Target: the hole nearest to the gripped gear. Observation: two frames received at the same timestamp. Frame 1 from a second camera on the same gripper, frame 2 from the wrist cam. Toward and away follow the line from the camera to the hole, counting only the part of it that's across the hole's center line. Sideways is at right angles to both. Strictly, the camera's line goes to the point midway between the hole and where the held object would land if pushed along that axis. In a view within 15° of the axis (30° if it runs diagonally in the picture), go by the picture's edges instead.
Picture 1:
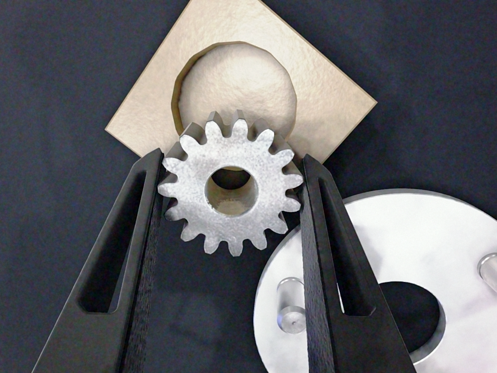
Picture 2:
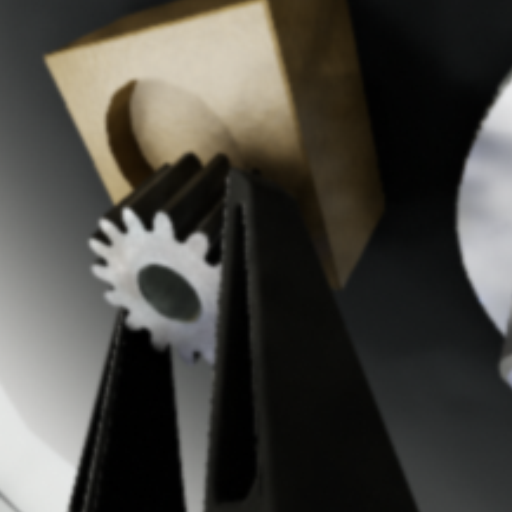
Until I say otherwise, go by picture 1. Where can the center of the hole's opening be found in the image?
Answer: [233, 108]
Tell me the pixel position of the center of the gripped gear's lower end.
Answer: [230, 169]
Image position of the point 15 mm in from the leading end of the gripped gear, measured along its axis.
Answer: [231, 181]
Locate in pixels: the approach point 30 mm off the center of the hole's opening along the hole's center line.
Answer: [221, 117]
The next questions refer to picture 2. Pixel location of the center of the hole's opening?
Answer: [171, 160]
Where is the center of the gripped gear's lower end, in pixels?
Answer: [221, 228]
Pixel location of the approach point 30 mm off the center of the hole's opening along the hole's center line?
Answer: [89, 231]
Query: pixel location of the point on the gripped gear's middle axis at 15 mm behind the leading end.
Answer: [191, 265]
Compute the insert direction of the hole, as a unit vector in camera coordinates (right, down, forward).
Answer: [0.57, -0.53, 0.62]
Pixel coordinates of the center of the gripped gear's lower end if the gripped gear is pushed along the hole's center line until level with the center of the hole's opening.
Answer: [230, 217]
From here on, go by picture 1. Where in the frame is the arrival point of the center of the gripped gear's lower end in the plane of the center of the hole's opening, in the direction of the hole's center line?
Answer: [232, 166]
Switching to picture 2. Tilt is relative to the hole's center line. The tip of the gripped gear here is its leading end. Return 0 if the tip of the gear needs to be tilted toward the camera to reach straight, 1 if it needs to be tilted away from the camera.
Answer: 0
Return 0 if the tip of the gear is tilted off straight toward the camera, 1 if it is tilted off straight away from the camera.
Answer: 1
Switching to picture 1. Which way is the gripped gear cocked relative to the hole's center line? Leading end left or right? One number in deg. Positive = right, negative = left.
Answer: -7
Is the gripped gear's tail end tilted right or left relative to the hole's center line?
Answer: right
